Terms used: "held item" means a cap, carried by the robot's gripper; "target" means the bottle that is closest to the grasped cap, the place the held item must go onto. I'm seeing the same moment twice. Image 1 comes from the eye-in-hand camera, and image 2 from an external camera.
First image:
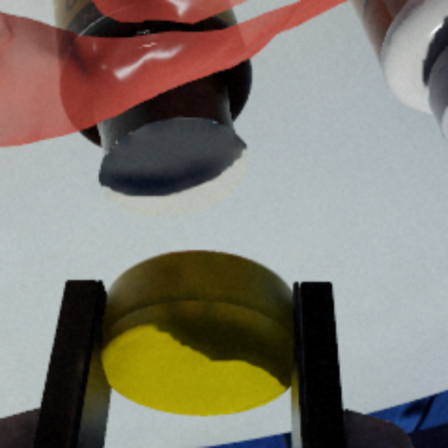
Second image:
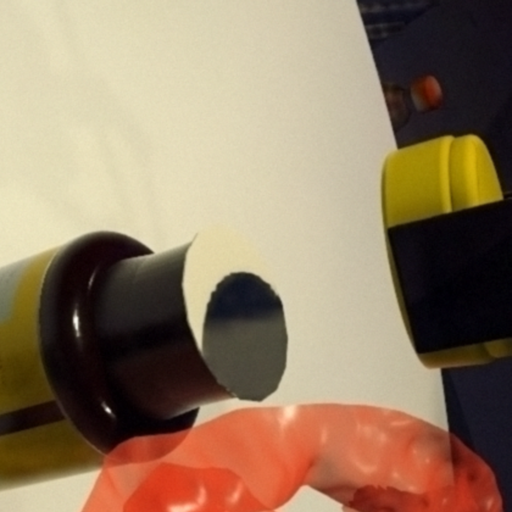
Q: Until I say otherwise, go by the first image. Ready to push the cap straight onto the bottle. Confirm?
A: No. Swing the cap's tail end 12° right and 7° to the far side, pivoting on its leading end. Then push it straight on.
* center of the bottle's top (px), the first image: (175, 172)
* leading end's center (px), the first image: (201, 309)
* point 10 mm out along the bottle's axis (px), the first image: (182, 205)
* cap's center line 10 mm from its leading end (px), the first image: (199, 351)
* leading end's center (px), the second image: (411, 260)
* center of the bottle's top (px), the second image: (238, 312)
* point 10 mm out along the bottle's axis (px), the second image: (281, 299)
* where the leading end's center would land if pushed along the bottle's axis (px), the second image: (238, 310)
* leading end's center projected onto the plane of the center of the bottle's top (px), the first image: (174, 173)
